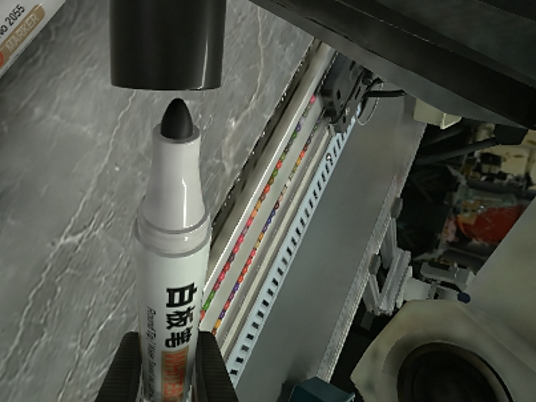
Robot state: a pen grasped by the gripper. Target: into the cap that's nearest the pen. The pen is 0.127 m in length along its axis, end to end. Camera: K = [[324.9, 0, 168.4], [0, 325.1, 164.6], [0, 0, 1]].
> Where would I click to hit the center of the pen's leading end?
(177, 98)

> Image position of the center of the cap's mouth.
(165, 85)

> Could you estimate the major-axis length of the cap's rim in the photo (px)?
95

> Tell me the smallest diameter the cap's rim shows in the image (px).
8

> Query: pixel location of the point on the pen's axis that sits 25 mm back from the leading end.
(172, 231)

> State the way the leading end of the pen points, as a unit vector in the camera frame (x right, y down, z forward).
[0.02, -0.82, -0.58]

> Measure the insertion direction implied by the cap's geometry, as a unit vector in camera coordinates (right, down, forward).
[0.02, -0.95, -0.32]

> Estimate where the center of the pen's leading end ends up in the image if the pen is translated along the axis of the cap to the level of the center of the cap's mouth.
(178, 85)

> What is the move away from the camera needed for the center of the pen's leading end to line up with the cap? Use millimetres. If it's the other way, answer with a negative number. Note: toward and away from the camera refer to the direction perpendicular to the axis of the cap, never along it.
-0.1

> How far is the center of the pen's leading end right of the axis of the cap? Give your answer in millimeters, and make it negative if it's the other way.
1.6

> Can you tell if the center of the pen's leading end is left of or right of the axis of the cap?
right

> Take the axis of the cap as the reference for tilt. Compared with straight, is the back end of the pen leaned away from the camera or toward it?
Away from the camera

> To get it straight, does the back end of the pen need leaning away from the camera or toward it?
Toward the camera

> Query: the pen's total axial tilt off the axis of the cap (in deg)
17
